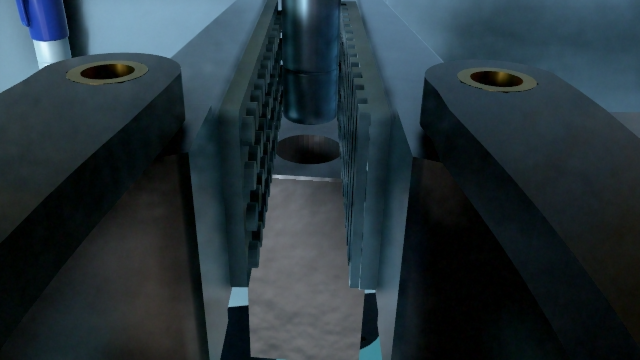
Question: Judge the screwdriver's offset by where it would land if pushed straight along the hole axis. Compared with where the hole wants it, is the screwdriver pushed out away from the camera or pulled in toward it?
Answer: Pushed out
